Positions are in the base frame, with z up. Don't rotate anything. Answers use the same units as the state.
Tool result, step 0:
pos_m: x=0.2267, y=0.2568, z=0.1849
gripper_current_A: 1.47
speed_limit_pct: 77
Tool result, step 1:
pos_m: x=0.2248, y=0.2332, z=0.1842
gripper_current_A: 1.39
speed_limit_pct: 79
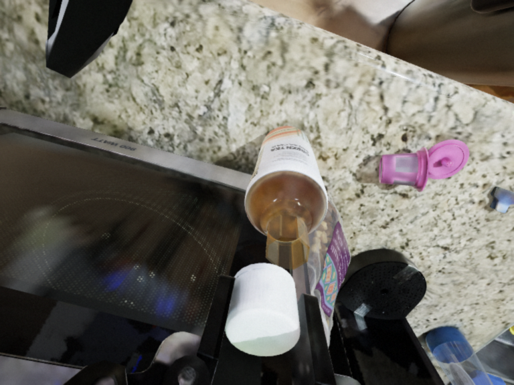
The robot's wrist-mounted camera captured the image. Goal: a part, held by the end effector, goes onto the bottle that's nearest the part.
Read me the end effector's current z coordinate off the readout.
0.1842

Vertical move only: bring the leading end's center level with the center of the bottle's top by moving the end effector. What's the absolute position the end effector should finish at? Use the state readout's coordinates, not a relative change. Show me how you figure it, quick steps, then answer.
Now at x=0.2248, y=0.2332, z=0.1842
Move by x=0.0000, y=0.0000, z=-0.0226
x: 0.2248 + 0.0000 = 0.2248
y: 0.2332 + 0.0000 = 0.2332
z: 0.1842 - 0.0226 = 0.1616
Answer: x=0.2248, y=0.2332, z=0.1616

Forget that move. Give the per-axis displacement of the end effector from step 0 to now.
x=-0.0019, y=-0.0236, z=-0.0007
